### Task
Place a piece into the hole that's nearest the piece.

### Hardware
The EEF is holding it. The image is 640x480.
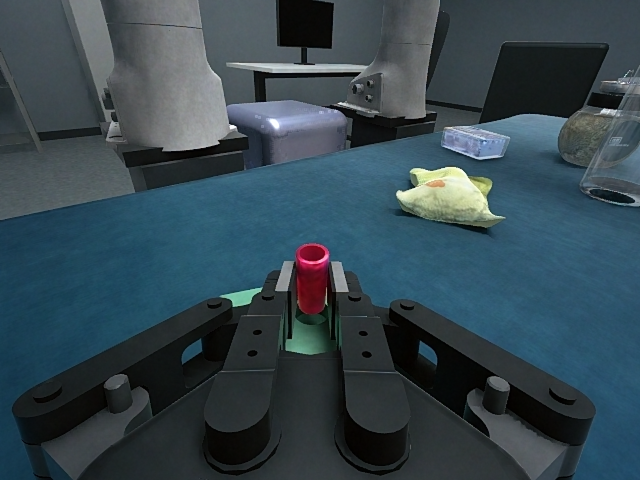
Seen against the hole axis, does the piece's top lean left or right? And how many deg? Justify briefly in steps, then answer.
Leading end at (311,304)
30 mm back along its center line: (312,262)
If it were straight, that would be at (313,259)
The difference has a component of 0.9 px left
At about 2.04 px/mm, that's 0.9 / 2.04 = 0.4 mm
Its top leans asin(0.4 / 30) = 1° that way, so its leading end points right
So: left, 1 degree

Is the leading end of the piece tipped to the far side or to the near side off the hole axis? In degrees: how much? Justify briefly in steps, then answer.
Leading end at (311,304)
30 mm back along its center line: (312,262)
If it were straight, that would be at (313,259)
The difference has a component of 2.3 px to the near side
At about 1.19 px/mm, that's 2.3 / 1.19 = 1.9 mm
Its top leans asin(1.9 / 30) = 4° that way, so its leading end points to the far side
So: far side, 4 degrees

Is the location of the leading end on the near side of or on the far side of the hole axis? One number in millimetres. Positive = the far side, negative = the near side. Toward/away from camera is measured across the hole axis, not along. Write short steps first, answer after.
Leading end at (311,304), hole at (311,311)
Gap along the axis ≈ 2.0 mm
Pushed straight in, it lands at (311,307)
Its miss has a component of 3.7 px to the far side
Scale that way ≈ 1.32 px/mm
Offset = 3.7 / 1.32 = 2.8 mm
So: 2.8

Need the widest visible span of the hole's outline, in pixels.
36 px

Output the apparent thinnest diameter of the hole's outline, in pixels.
26 px

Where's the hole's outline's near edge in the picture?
(311,325)

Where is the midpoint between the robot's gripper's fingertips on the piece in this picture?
(312,284)

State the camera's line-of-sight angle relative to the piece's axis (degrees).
43 degrees

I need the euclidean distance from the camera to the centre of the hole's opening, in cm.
17.1 cm

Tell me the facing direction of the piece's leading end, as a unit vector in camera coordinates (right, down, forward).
[-0.02, 0.82, 0.58]
